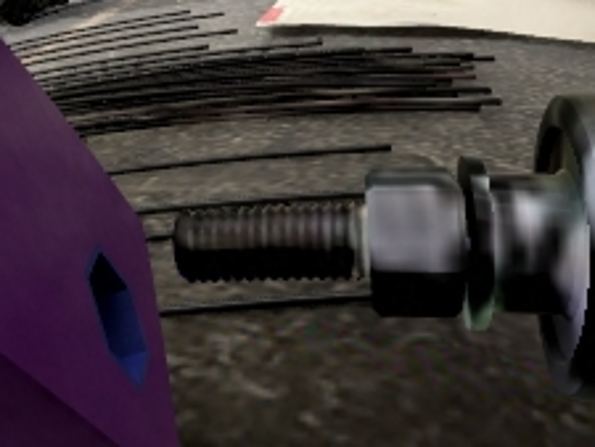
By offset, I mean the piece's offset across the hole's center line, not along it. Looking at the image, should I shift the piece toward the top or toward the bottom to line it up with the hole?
Shift it toward the bottom of the image.

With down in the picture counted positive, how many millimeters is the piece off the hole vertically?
-4.9 mm

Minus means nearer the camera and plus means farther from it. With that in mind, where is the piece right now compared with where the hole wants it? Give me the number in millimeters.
-1.9 mm

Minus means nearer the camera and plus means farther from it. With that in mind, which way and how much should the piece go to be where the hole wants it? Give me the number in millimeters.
+1.9 mm

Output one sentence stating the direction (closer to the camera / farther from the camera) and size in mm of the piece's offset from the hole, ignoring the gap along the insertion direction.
The piece is 1.9 mm closer to the camera.

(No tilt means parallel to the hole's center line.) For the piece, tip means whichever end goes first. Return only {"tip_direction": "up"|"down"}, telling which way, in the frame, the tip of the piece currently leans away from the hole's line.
{"tip_direction": "up"}

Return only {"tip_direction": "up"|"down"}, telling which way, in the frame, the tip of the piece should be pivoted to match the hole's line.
{"tip_direction": "down"}

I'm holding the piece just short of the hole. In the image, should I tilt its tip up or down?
Down
